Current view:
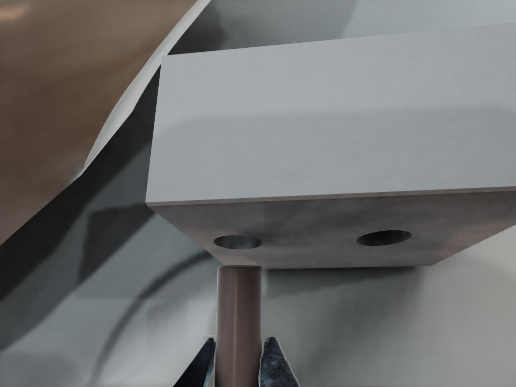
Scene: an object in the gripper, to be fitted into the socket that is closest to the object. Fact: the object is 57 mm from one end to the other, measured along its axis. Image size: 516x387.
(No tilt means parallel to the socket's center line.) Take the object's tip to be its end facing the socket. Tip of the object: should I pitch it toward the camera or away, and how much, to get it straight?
Away, 10.9°

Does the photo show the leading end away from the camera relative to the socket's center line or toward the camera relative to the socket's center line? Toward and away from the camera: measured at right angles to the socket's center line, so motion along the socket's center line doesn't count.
toward

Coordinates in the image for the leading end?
(240, 265)

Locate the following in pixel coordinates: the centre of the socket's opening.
(238, 242)

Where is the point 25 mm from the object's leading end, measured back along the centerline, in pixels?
(238, 363)

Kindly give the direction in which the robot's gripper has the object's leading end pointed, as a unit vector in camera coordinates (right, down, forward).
[0.00, -0.99, 0.16]

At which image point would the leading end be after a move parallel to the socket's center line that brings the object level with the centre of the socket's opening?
(240, 241)

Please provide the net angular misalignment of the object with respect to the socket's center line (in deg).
10.9°
